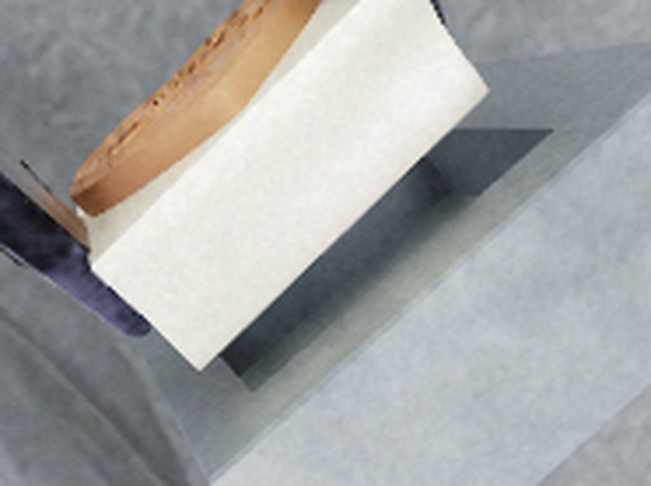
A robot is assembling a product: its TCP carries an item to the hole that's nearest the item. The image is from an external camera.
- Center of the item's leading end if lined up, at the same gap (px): (315, 198)

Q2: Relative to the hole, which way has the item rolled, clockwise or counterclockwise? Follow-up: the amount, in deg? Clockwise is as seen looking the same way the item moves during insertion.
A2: Clockwise, 3°
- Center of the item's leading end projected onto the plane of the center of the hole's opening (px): (326, 247)
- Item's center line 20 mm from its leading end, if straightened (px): (206, 83)
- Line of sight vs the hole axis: 75°
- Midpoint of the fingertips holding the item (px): (259, 163)
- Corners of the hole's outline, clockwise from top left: (188, 320), (410, 127), (556, 128), (252, 393)
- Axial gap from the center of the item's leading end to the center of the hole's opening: 7.1 mm

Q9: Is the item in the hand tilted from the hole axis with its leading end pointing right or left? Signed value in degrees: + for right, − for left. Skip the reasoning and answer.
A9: +4
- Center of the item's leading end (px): (297, 207)

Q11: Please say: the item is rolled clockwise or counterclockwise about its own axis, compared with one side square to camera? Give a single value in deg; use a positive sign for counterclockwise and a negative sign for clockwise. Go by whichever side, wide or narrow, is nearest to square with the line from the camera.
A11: +5
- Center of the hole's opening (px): (344, 238)
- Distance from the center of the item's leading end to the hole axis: 3.9 mm
